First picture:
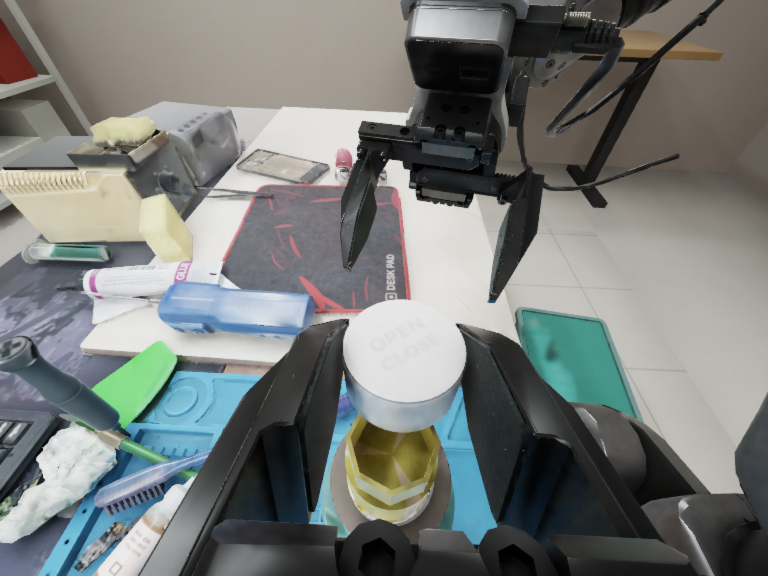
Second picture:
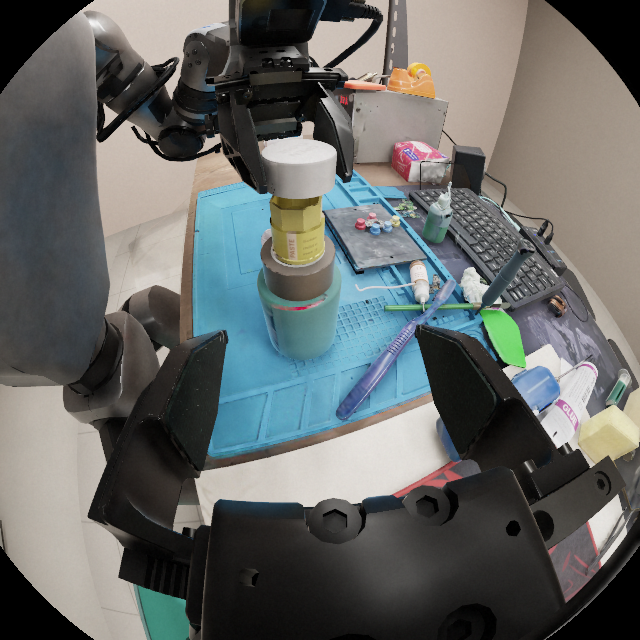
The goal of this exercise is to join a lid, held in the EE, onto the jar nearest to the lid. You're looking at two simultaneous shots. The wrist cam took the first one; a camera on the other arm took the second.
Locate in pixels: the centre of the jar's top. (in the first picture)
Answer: [393, 439]
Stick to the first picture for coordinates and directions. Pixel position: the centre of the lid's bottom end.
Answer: [400, 375]
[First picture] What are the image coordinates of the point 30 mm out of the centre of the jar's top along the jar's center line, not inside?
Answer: [398, 398]
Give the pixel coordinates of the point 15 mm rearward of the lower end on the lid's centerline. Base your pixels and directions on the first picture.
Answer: [403, 347]
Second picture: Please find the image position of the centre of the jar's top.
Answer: [296, 197]
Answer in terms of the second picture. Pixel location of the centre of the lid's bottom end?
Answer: [299, 181]
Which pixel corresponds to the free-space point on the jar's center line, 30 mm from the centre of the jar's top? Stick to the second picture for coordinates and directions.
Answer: [294, 147]
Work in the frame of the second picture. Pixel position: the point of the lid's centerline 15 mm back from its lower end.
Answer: [298, 154]
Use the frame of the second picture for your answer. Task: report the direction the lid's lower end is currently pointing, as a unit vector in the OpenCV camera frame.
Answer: [-0.03, 0.56, 0.83]
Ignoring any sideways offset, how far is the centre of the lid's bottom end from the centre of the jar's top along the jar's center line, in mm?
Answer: 16.2 mm
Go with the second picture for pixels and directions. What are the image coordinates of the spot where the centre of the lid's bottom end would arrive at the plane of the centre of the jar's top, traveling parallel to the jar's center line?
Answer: [300, 209]
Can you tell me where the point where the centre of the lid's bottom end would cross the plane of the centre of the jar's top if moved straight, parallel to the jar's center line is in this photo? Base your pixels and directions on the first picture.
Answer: [398, 398]
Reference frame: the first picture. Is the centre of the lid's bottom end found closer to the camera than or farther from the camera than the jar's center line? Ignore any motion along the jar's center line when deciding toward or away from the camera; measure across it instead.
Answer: Farther
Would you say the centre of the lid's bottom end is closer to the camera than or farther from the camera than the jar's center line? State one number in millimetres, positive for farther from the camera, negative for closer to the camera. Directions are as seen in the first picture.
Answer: +13.8
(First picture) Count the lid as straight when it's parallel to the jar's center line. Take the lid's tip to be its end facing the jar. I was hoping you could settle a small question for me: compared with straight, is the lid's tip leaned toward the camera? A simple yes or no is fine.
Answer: Yes
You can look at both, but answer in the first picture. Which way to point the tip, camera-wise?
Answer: Away from the camera.
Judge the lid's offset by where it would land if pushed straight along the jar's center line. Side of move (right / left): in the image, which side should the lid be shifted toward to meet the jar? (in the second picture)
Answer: Left
